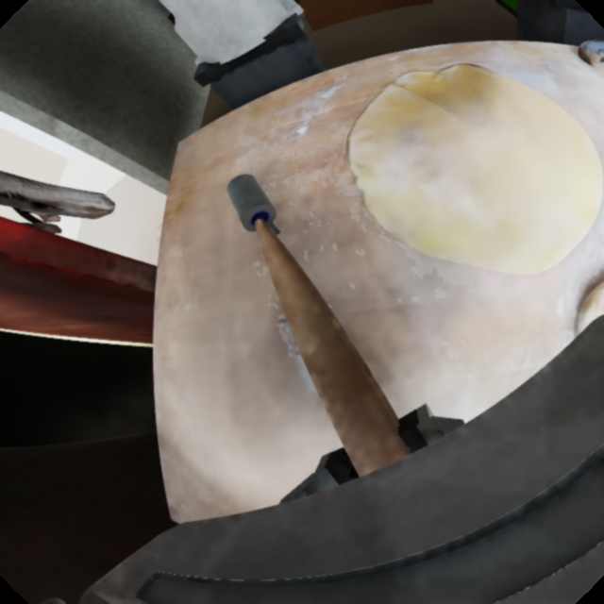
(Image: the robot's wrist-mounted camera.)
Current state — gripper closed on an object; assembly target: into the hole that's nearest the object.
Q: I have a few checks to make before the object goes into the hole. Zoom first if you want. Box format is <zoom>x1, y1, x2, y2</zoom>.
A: <zoom>210, 190, 310, 290</zoom>
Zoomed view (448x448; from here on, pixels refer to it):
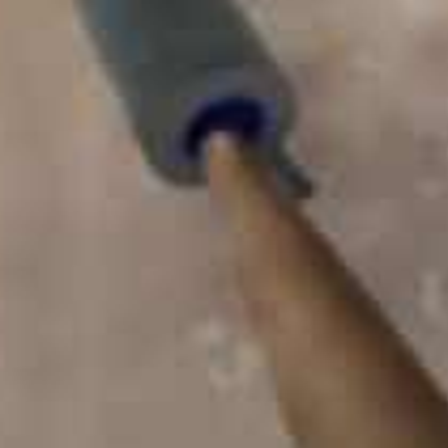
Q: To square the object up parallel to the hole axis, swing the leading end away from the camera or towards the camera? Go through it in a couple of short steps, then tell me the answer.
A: If it were straight, the object would be seen about 50° from end-on
It's seen about 46° from end-on
Its tail end leans 50 - 46 = 4° towards the camera, so its leading end points away from the camera
Answer: towards
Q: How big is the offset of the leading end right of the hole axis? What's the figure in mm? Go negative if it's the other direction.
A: -1.6
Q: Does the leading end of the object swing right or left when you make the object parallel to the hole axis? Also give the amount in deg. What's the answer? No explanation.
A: left, 1 degree
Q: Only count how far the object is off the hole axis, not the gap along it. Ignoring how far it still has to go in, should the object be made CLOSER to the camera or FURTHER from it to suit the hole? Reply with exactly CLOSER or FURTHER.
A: FURTHER
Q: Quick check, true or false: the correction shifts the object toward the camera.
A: False
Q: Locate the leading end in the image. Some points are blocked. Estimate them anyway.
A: x=217, y=140
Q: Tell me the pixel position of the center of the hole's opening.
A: x=224, y=130
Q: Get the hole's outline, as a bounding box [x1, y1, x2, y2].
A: [184, 98, 263, 161]
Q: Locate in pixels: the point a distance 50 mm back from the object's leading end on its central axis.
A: x=359, y=405
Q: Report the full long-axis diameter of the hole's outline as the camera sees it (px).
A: 86 px
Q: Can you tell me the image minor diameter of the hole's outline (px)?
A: 54 px
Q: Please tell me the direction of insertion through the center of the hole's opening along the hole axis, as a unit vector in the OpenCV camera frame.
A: [-0.46, -0.81, 0.37]
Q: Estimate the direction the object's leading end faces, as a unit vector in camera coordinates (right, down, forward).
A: [-0.43, -0.80, 0.42]
